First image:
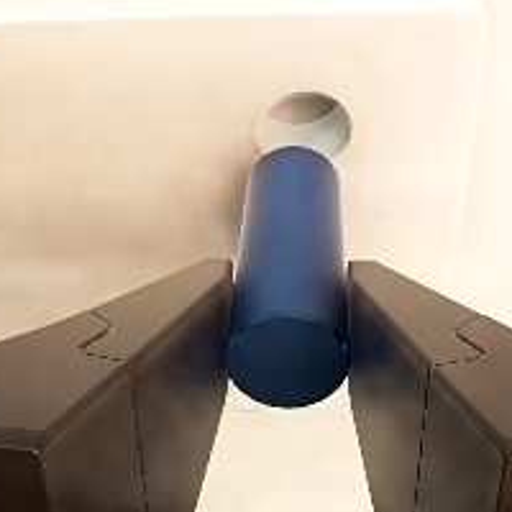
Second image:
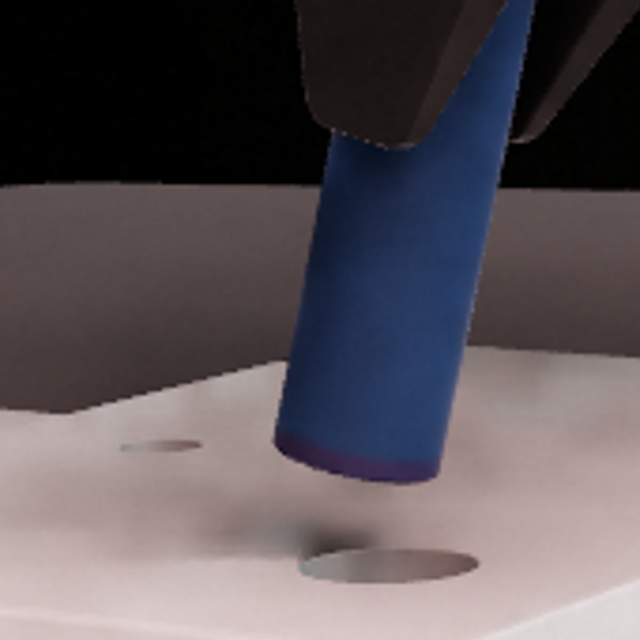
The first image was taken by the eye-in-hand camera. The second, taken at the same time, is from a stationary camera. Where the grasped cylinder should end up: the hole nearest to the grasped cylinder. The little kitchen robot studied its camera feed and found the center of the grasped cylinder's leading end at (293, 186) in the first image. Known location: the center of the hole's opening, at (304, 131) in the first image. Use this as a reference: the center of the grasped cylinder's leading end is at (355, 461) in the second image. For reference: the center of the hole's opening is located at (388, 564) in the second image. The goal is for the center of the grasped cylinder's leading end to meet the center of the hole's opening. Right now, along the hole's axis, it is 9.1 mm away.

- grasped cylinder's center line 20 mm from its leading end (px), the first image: (291, 247)
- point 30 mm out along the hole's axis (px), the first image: (319, 248)
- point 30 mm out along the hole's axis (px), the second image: (379, 246)
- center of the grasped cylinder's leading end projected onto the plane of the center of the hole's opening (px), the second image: (358, 555)
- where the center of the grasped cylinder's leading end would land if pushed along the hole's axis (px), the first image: (290, 154)
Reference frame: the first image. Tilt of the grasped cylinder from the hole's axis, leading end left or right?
right
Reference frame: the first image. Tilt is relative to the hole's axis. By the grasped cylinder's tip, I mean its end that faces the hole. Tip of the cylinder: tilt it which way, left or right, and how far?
4° to the left
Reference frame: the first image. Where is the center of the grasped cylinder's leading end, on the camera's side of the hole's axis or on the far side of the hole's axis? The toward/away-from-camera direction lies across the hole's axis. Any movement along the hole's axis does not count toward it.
far side
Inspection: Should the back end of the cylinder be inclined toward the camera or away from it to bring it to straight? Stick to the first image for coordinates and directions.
The back end should be inclined 12° away from the camera.
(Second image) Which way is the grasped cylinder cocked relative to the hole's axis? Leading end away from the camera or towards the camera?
away
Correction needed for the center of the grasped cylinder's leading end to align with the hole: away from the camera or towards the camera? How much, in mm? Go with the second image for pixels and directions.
5 mm towards
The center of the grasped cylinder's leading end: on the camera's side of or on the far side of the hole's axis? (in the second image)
far side
